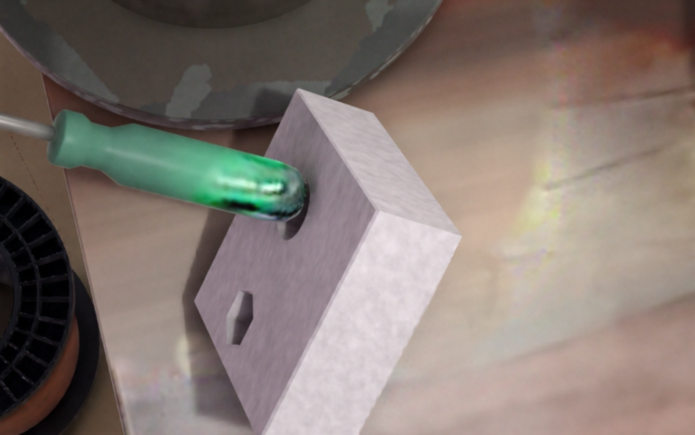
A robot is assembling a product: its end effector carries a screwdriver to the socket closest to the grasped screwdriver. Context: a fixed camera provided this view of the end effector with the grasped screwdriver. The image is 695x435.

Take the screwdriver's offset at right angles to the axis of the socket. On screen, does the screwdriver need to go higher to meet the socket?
No
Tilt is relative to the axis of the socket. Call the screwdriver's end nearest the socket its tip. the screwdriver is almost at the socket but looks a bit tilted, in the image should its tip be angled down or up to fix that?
its tip should be angled down.
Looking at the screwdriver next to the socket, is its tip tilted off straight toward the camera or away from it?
Its tip is tilted off toward the camera.
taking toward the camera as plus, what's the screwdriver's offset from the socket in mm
+5.3 mm
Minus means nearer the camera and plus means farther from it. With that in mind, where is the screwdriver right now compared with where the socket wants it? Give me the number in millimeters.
-5.3 mm
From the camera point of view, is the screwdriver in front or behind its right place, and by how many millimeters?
In front, 5.3 mm
